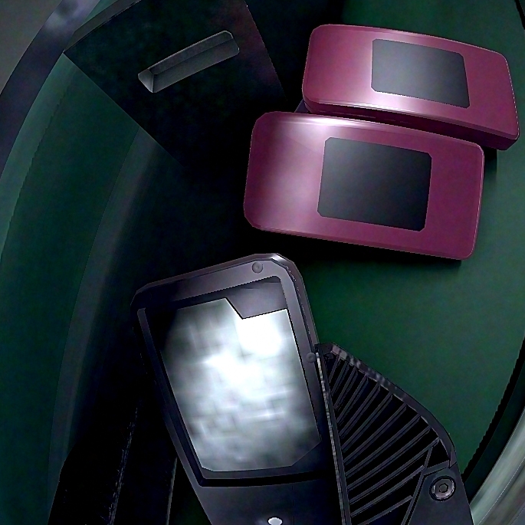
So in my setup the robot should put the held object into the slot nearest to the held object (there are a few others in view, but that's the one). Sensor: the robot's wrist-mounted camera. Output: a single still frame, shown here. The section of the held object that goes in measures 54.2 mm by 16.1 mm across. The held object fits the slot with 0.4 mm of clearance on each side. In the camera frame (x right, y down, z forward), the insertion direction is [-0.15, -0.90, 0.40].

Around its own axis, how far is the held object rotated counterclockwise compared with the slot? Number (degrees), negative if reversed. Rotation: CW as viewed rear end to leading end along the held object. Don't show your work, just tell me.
-5
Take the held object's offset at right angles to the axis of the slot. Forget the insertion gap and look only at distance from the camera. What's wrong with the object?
Too close to the camera.
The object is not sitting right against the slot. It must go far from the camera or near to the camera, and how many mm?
Far from the camera, by 4.3 mm.
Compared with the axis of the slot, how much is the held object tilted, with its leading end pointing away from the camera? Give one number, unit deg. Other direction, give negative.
-15
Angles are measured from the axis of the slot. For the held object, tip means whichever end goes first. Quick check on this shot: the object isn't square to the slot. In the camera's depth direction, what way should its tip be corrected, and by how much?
Away from the camera, 15°
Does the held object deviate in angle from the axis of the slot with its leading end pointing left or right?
left
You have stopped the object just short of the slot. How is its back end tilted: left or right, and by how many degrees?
Right, 8°
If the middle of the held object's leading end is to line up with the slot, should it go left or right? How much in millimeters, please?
0.4 mm left
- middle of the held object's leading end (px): [204, 268]
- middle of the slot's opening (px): [187, 62]
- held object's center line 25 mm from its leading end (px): [226, 348]
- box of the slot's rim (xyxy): [135, 28, 241, 94]
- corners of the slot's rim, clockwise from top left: [135, 75], [228, 28], [241, 53], [152, 94]
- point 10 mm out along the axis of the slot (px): [187, 72]
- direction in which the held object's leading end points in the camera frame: [-0.26, -0.96, 0.14]
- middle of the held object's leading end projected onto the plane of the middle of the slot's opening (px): [187, 55]
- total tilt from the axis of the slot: 17°
